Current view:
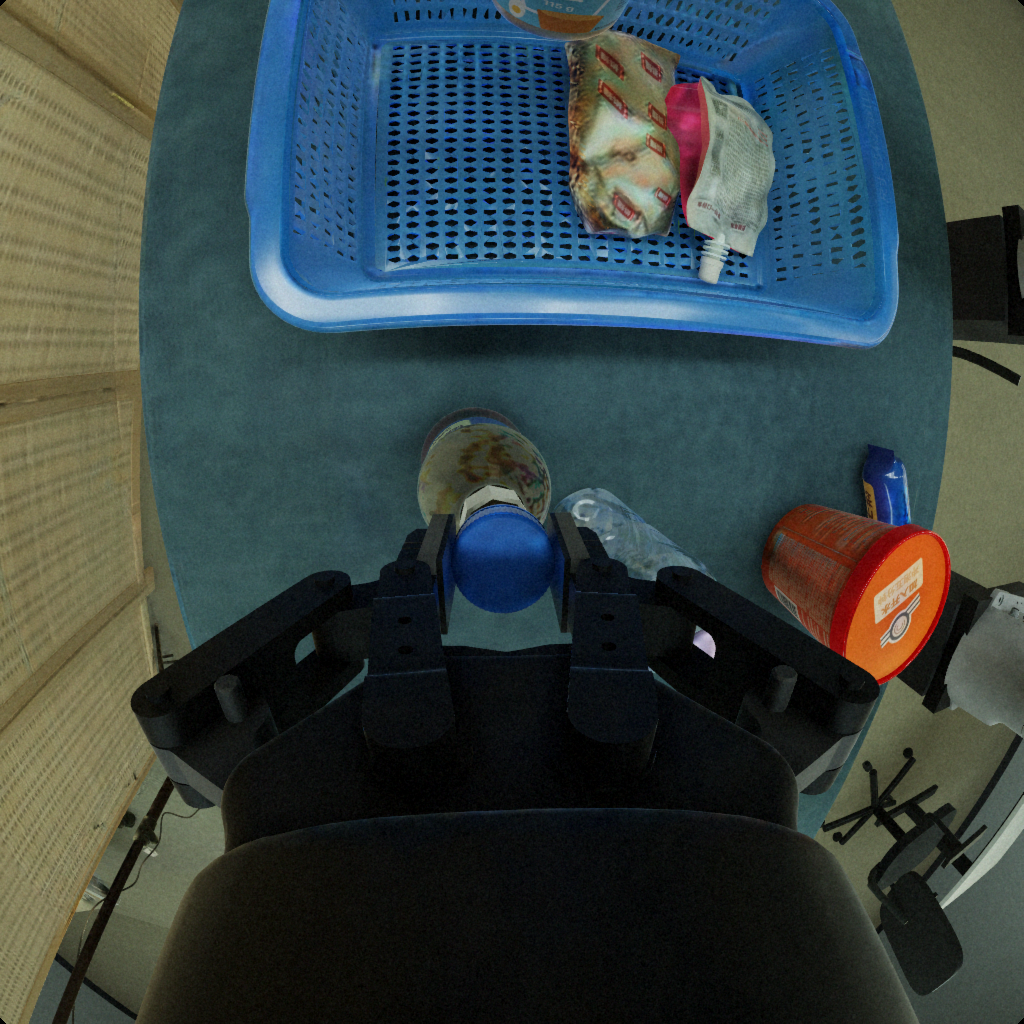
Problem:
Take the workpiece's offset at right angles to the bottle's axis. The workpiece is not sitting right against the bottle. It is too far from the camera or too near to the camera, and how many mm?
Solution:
Too far from the camera, by 2.7 mm.
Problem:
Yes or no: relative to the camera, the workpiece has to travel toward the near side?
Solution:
Yes
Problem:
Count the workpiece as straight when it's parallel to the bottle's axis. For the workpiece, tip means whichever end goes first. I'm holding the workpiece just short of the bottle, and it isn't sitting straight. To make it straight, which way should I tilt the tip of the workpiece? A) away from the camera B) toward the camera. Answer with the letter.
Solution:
B
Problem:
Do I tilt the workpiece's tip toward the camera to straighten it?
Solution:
Yes.
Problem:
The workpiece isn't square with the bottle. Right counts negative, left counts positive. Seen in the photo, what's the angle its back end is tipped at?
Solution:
2°
